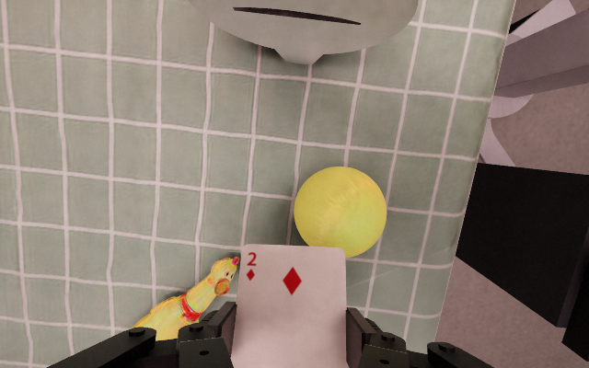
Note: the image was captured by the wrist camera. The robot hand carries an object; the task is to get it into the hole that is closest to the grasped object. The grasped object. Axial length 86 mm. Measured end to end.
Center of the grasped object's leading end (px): (293, 245)
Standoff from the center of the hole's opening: 114.5 mm

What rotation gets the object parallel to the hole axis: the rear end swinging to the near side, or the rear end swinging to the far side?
Far side
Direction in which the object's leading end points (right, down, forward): [0.04, -0.94, 0.34]
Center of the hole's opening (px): (297, 14)

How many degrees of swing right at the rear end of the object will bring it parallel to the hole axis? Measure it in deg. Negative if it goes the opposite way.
-3

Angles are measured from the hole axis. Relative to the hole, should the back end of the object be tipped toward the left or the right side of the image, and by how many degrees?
Toward the left side, 3 degrees
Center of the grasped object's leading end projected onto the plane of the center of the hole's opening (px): (320, 19)
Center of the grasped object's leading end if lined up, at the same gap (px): (273, 244)

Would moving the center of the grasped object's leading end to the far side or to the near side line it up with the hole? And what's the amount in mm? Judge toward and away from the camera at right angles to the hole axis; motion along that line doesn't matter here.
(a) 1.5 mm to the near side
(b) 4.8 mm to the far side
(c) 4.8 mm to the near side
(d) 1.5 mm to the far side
a
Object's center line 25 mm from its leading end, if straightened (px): (288, 287)
